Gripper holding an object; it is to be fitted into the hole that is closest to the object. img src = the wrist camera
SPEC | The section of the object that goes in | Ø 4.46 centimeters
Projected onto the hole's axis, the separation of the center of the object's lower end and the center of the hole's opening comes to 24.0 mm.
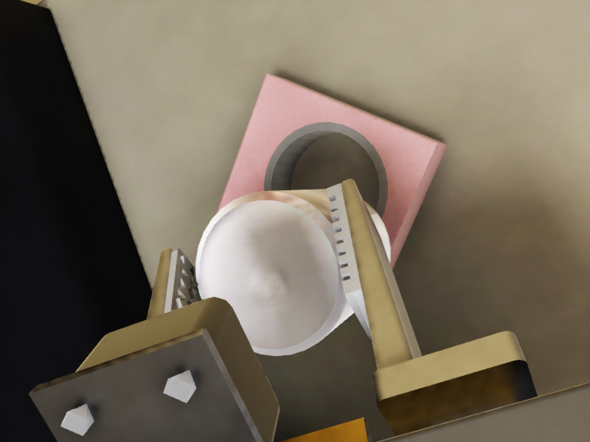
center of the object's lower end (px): (330, 250)
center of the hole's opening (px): (323, 189)
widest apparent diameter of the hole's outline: 116 px
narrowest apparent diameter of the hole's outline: 108 px
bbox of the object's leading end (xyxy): [272, 189, 391, 311]
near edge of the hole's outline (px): (378, 177)
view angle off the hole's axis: 22 degrees
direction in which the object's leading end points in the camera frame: [0.34, -0.06, 0.94]
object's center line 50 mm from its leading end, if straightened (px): (267, 271)
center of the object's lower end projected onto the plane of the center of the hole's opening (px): (352, 243)

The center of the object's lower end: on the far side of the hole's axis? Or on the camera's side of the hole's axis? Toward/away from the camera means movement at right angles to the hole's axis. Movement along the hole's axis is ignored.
camera's side

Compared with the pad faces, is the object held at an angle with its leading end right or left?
right

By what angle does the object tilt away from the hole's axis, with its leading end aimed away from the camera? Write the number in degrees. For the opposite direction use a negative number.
5

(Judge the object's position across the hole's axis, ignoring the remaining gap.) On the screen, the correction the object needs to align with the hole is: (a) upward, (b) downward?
(a) upward

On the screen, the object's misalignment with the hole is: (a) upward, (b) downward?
(b) downward
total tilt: 5 degrees
